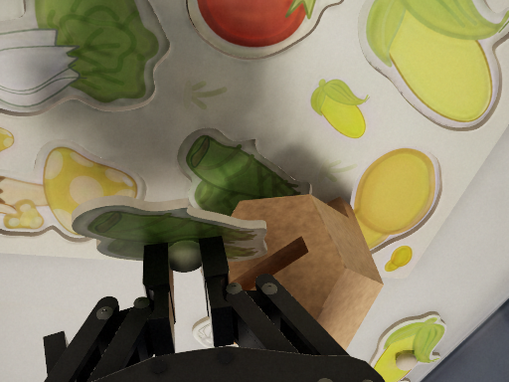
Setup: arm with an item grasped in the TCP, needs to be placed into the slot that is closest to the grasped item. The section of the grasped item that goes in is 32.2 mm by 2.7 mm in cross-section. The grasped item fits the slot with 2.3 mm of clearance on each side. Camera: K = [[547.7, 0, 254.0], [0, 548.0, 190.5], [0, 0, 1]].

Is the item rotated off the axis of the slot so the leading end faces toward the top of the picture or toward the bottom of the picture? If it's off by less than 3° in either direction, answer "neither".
Up
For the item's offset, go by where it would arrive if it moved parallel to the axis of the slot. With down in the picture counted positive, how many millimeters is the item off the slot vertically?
-4.2 mm
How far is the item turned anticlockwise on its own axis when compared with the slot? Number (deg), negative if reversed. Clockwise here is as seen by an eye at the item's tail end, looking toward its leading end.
-16
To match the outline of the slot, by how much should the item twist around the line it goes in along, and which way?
Anticlockwise, 16°.
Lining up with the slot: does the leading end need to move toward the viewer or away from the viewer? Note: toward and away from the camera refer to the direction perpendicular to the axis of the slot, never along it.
Toward
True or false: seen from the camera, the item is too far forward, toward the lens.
False
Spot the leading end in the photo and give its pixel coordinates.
(258, 254)
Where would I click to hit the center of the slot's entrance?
(266, 268)
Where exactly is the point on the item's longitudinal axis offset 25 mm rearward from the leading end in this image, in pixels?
(217, 243)
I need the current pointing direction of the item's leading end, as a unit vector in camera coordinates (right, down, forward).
[0.56, 0.23, 0.79]
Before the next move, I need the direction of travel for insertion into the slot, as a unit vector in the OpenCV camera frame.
[0.55, 0.30, 0.78]
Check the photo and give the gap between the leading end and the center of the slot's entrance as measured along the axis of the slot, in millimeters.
5.3 mm
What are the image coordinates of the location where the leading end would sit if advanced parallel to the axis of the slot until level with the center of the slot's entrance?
(265, 256)
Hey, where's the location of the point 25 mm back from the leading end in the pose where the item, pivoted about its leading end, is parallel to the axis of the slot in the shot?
(218, 238)
